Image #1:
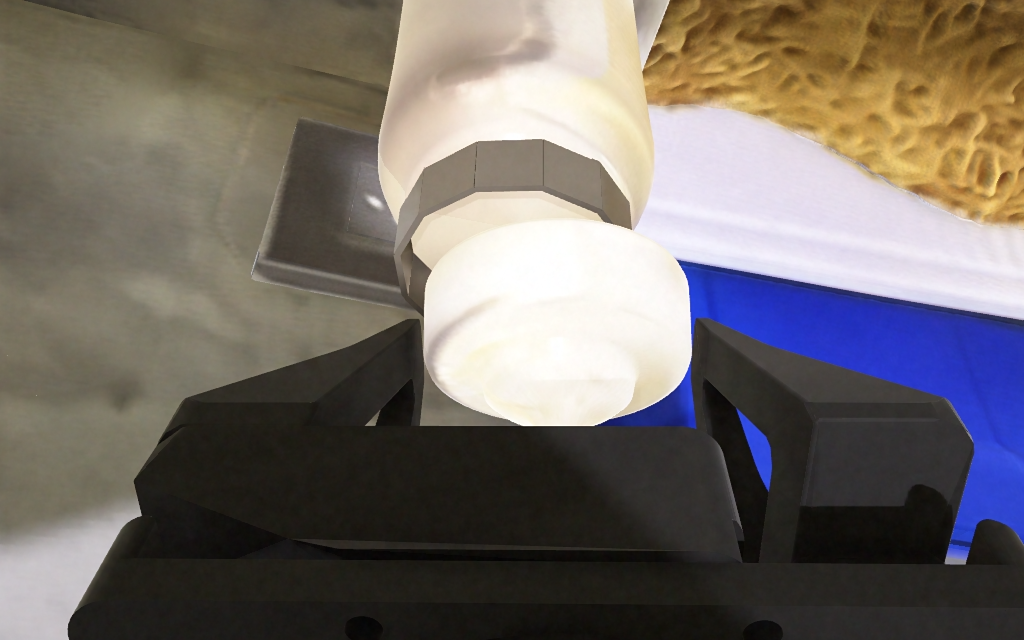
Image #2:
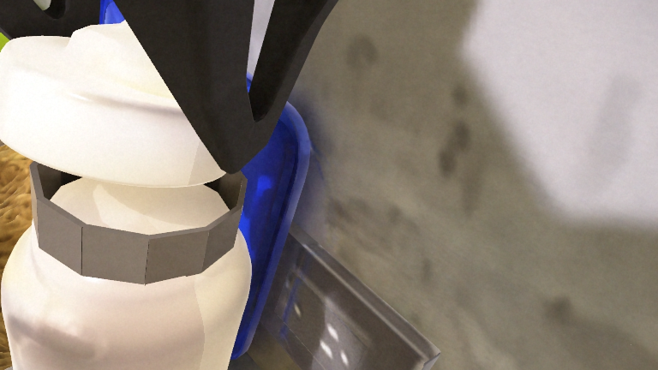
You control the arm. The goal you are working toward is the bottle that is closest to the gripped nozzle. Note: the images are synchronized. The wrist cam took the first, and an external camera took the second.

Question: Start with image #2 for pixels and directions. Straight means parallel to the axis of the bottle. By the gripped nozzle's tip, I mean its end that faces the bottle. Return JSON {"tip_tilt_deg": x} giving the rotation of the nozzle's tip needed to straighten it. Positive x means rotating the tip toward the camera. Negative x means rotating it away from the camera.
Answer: {"tip_tilt_deg": -8}

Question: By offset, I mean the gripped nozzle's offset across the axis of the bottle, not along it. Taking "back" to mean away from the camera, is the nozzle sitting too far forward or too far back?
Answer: too far back

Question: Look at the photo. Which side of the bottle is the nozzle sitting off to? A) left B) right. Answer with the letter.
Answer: A

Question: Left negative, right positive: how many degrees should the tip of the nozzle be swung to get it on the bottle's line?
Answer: 8°
